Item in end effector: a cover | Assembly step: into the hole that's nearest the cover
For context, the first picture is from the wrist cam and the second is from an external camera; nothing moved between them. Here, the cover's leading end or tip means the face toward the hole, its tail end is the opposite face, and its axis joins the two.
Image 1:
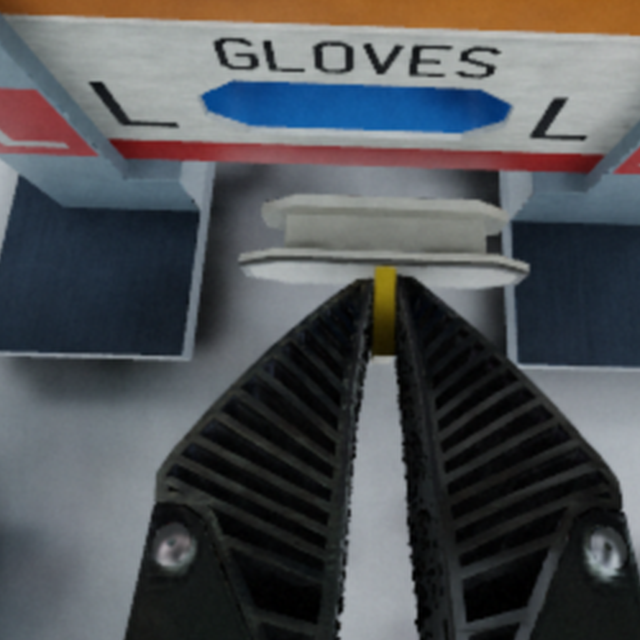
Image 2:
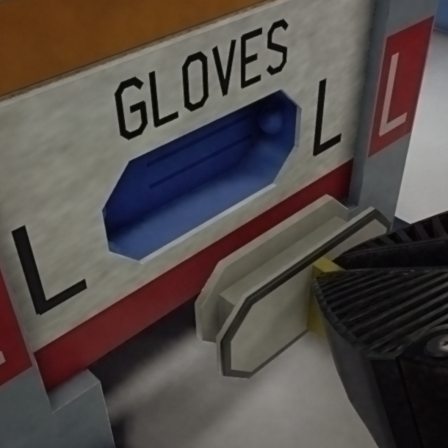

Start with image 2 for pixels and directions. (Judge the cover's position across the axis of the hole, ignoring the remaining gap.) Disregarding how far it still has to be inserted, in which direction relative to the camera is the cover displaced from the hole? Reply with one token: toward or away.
away
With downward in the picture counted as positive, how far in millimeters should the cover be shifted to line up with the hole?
-11 mm
